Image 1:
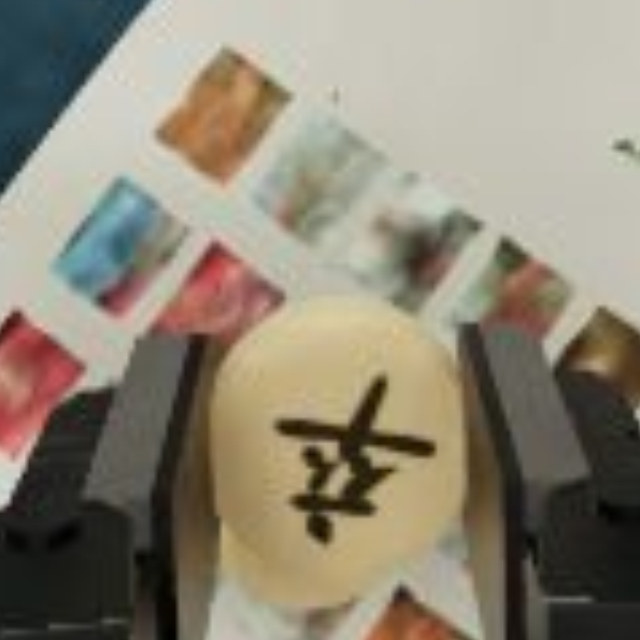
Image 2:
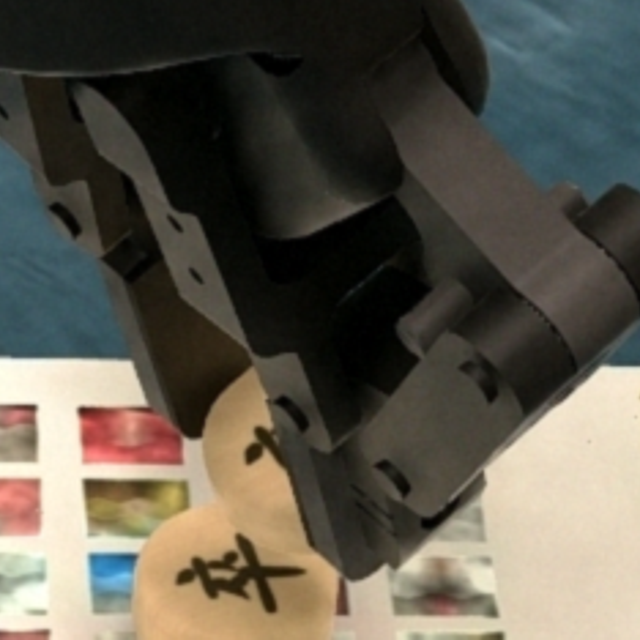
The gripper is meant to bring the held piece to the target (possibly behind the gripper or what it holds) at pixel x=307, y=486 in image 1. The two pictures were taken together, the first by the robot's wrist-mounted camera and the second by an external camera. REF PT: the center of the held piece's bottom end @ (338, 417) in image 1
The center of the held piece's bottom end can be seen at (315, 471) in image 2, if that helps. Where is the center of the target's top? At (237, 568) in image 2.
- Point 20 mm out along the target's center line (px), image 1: (300, 511)
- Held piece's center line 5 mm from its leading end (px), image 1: (338, 437)
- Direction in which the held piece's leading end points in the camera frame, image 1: [-0.04, -0.13, 0.99]
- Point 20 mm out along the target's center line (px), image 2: (249, 456)
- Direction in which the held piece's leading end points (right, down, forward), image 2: [0.09, 0.57, 0.81]
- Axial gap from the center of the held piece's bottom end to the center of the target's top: 15 mm
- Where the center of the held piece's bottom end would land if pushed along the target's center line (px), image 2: (305, 556)
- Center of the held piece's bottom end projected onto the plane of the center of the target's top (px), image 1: (340, 406)
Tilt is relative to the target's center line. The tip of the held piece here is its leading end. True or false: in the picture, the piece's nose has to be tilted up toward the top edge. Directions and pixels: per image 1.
False
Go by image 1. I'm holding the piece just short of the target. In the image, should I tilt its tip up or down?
Down
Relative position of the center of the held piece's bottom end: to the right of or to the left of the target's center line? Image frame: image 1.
Right
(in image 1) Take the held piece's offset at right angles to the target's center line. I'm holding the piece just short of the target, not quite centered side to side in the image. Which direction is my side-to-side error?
Rightward.
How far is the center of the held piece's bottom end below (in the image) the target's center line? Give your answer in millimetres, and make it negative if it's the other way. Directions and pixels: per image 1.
-8
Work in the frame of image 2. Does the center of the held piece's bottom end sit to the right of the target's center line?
Yes
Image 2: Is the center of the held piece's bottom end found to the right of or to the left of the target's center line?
Right
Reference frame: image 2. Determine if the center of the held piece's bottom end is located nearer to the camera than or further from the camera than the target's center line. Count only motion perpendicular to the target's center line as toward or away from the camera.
Further
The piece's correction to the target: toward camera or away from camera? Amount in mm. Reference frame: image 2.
Toward camera, 3 mm.
